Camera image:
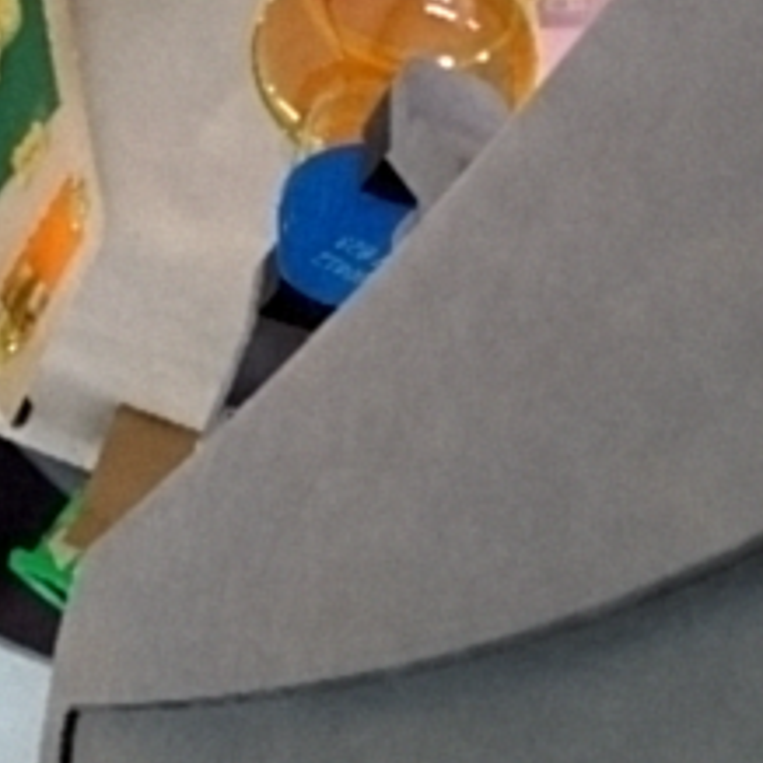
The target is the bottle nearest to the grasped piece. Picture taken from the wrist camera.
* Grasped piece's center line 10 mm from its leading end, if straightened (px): (351, 243)
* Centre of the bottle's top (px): (365, 177)
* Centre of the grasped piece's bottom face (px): (362, 197)
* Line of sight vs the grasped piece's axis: 49°
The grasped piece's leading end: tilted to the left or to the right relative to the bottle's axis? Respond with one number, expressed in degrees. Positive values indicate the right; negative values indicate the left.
-13
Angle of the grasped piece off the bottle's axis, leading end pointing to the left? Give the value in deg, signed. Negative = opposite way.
+13
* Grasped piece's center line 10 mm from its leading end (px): (365, 244)
